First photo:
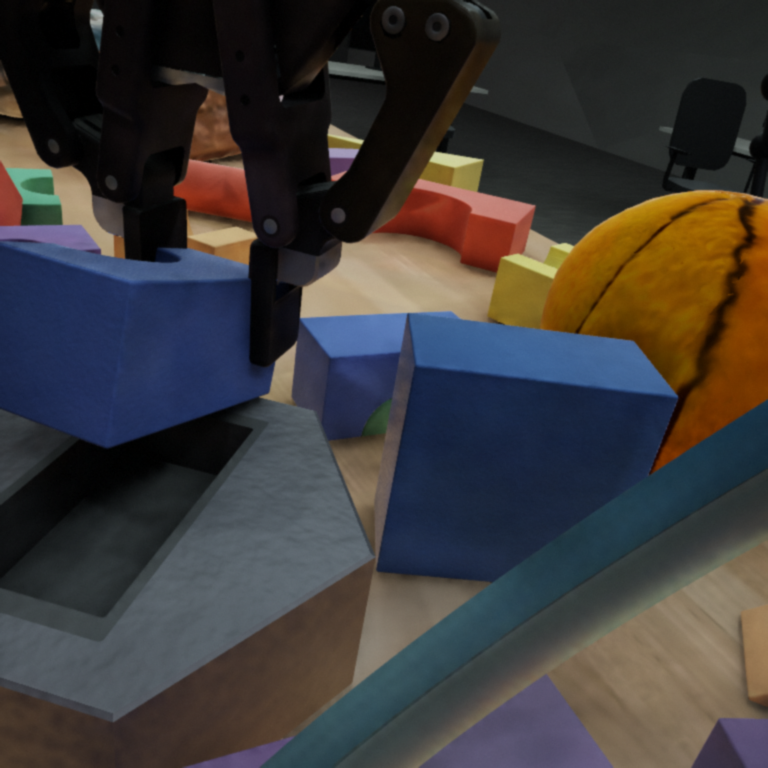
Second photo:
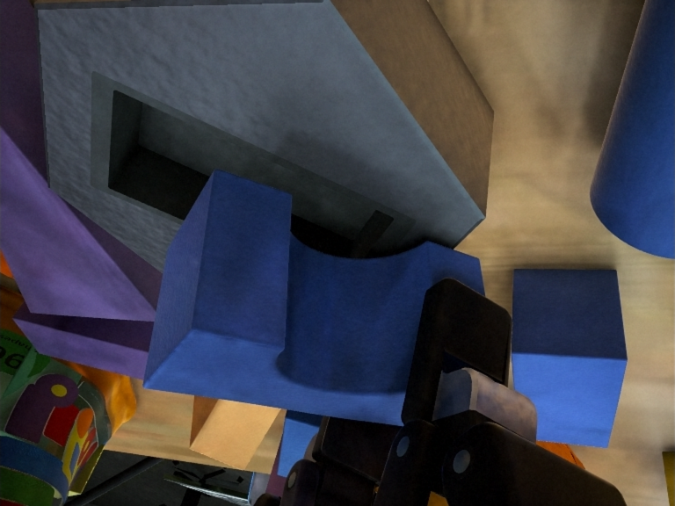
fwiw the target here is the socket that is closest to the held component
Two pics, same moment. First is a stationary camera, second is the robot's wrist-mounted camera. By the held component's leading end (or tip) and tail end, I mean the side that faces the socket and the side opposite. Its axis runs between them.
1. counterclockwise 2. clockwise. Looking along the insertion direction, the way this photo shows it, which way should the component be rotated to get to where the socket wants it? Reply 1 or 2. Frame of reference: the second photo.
1
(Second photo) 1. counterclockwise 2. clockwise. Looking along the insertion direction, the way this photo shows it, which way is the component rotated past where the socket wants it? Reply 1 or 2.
2
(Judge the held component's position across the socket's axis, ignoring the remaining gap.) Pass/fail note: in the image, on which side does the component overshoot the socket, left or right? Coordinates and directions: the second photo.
Right
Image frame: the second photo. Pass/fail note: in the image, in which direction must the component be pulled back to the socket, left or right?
Left
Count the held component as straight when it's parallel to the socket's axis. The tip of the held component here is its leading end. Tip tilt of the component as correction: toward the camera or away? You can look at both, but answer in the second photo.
As correction, the tip should be tilted 3° away from the camera.
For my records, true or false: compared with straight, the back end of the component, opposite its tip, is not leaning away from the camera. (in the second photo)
False
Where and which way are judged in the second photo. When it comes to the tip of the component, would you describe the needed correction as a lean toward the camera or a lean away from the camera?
Away
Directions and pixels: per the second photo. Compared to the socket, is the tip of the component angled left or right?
Left.
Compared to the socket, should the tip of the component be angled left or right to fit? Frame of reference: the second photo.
Right.
